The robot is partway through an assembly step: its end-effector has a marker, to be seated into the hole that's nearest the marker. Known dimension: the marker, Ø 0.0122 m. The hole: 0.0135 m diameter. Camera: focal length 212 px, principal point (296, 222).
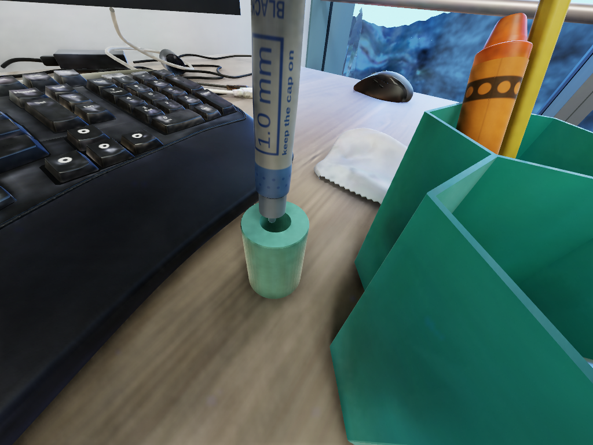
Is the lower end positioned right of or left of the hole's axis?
left
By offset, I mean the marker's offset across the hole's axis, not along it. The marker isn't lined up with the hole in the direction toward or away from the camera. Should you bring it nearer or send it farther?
Farther
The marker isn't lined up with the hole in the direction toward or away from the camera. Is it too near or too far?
Too near
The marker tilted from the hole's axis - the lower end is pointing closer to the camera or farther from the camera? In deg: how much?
closer, 2°
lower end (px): (271, 222)
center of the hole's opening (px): (275, 220)
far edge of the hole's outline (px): (275, 210)
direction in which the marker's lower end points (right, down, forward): [-0.10, 0.73, 0.67]
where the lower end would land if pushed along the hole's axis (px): (271, 225)
